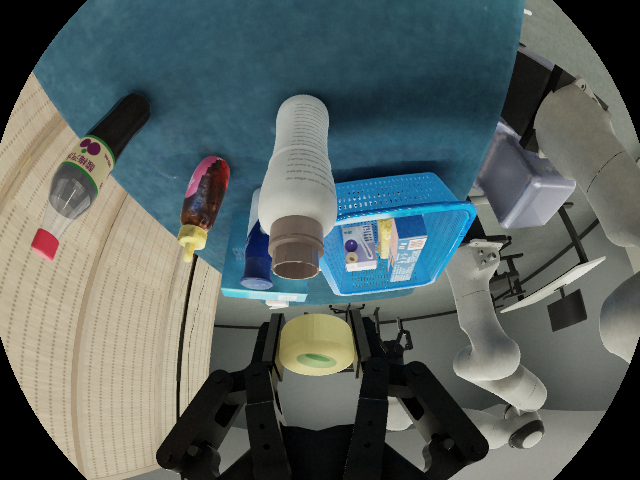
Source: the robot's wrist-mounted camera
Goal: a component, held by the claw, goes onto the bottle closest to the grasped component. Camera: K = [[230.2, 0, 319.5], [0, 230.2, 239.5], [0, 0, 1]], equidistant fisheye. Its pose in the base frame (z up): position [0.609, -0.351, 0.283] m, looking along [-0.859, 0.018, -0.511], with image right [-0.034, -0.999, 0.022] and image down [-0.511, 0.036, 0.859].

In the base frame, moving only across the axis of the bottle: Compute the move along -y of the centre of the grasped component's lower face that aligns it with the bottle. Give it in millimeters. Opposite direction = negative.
-14.7

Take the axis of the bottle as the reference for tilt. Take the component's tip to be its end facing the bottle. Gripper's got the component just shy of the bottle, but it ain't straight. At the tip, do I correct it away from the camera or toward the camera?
Toward

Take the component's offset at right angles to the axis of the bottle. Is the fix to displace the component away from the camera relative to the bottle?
Yes

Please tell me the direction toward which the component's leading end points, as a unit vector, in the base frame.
[-0.46, 0.03, -0.89]

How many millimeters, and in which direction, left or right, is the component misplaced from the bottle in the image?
13.1 mm, right

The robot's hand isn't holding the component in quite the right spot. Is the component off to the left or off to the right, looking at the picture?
It's off to the right.
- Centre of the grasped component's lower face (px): x=316, y=334
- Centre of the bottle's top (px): x=295, y=271
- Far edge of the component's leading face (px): x=315, y=351
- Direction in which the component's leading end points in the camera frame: [-0.03, -0.53, 0.85]
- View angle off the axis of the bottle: 67°
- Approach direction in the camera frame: [-0.02, -0.86, 0.51]
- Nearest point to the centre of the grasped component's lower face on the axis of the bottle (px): x=294, y=337
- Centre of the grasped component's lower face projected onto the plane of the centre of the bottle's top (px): x=315, y=261
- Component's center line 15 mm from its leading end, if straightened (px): x=316, y=359
